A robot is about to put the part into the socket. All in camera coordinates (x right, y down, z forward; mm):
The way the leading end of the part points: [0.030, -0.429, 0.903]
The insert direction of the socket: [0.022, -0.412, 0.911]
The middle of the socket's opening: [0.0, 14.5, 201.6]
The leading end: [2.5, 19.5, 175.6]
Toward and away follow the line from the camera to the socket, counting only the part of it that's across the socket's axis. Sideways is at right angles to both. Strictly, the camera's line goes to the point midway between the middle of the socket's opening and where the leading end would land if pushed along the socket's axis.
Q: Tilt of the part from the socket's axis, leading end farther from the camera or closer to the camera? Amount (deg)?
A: Closer, 1.1°

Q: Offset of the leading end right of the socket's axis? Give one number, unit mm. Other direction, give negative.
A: 2.9

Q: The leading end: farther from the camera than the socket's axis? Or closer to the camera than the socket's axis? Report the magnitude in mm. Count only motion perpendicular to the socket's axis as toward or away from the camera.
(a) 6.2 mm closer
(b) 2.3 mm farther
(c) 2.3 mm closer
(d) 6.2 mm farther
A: a
